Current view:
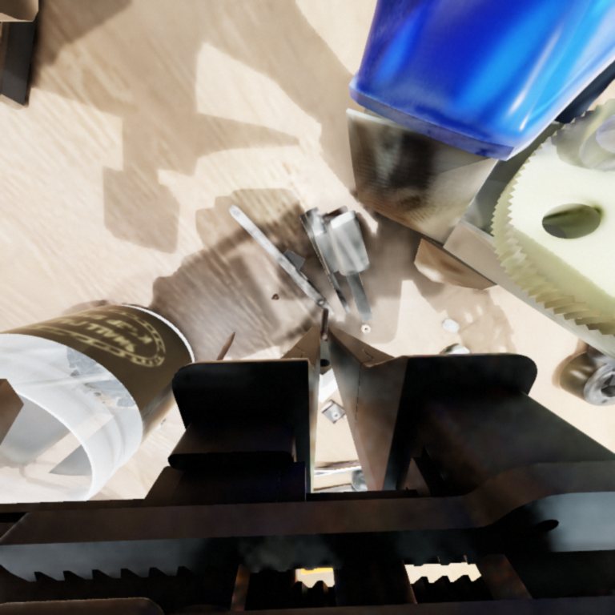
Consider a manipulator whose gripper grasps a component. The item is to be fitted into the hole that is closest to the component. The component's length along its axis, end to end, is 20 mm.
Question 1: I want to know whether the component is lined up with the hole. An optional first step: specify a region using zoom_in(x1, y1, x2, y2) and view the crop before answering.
zoom_in(270, 280, 370, 380)
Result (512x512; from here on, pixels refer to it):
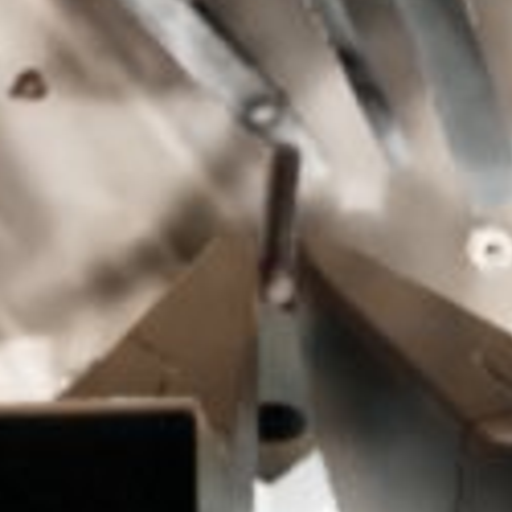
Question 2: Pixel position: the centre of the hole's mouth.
[271, 421]
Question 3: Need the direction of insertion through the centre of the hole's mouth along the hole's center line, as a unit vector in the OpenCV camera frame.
[0.02, 0.96, 0.28]
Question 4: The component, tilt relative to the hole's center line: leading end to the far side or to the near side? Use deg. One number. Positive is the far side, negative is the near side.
14
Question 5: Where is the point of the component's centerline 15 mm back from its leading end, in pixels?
[280, 187]
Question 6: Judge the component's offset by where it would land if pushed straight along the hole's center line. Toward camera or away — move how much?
1.7 mm away from the camera.
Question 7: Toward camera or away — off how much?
1.7 mm toward the camera.
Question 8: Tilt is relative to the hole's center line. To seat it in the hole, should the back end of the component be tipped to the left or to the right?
left
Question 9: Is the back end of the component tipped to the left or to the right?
right
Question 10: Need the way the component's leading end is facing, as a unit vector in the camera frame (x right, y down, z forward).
[-0.04, 0.86, 0.51]
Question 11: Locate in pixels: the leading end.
[269, 290]
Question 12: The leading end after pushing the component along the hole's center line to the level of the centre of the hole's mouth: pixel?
[269, 429]
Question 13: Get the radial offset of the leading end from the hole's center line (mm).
1.8
